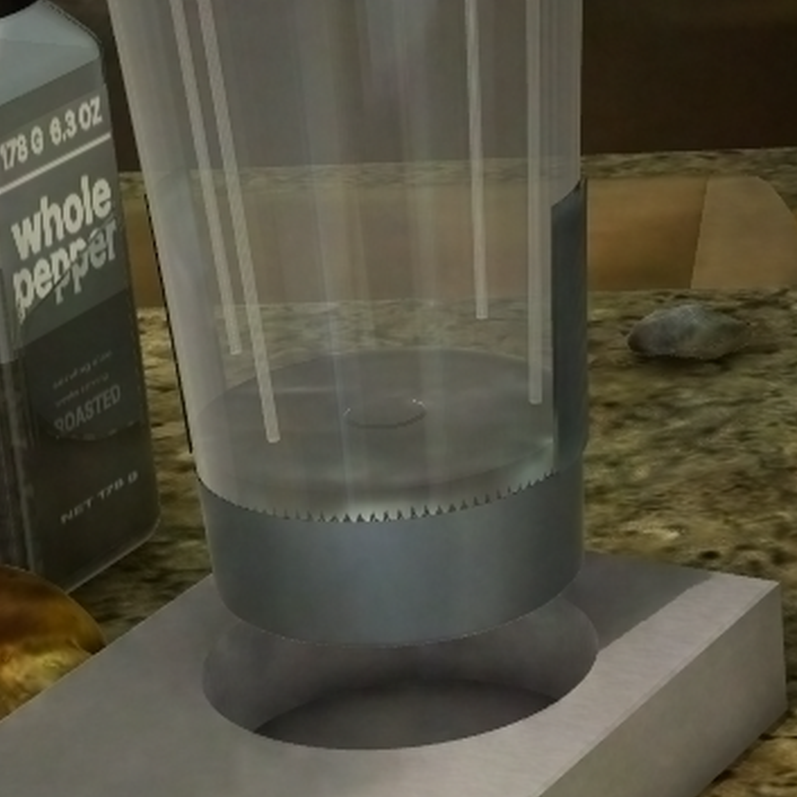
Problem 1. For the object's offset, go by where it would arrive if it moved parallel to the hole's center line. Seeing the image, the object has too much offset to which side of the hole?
The right
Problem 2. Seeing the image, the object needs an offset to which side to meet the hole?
The left
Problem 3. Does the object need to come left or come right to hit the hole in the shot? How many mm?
Left, 1.8 mm
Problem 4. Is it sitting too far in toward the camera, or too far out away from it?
Too far out away from it
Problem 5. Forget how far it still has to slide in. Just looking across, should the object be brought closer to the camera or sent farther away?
closer
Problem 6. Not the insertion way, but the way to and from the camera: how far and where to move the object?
4.4 mm closer to the camera
